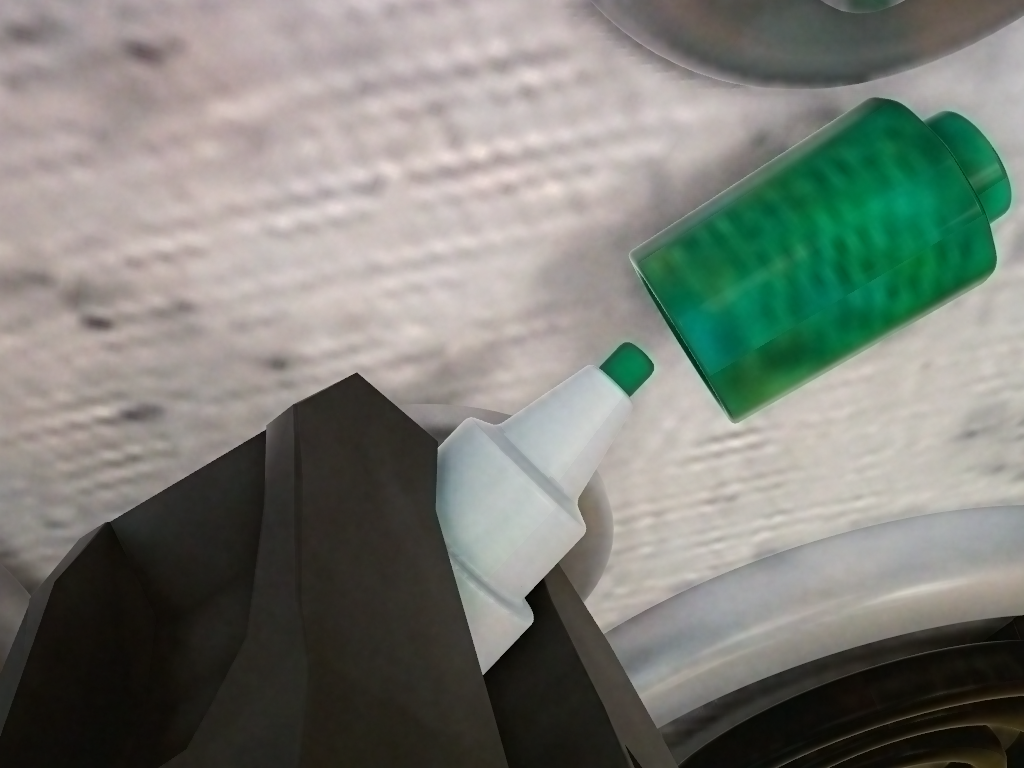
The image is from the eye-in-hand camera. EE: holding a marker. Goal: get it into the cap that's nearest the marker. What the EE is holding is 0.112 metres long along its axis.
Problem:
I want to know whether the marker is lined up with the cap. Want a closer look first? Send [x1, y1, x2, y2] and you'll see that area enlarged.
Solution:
[390, 150, 800, 560]
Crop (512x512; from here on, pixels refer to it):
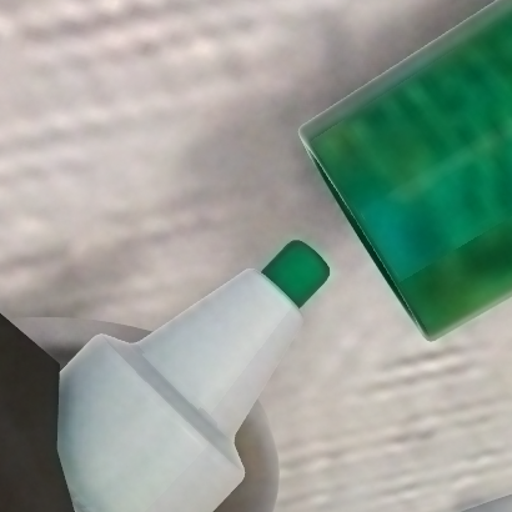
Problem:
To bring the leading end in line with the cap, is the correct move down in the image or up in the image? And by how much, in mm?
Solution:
down, 0.7 mm
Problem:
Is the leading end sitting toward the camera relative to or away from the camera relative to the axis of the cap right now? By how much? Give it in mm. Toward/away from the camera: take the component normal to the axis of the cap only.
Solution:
Hard to tell from this view: somewhere between 7.0 mm toward and 5.0 mm away. A closer look or another angle would help.
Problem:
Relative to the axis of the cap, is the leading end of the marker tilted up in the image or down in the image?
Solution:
up
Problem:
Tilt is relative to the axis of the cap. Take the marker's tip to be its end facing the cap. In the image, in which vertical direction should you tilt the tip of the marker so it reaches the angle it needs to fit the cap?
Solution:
Down
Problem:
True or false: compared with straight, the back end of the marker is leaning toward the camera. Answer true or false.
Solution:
true
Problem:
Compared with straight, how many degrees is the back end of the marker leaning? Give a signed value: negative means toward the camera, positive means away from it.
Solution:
-9°
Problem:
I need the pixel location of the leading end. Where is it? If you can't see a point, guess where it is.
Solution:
(315, 253)
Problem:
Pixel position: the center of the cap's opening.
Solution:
(361, 236)
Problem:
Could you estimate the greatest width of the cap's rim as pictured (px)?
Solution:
207 px
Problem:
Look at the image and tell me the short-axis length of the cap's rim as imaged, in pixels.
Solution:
7 px
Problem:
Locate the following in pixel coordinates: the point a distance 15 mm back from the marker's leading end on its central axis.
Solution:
(158, 417)
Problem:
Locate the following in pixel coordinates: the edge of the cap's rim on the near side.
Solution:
(365, 235)
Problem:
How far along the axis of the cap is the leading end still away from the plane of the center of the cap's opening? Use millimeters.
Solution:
3.2 mm
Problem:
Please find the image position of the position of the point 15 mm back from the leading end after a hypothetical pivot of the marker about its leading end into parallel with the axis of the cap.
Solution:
(126, 368)
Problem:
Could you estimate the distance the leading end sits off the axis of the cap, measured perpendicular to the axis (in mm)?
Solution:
2.5 mm
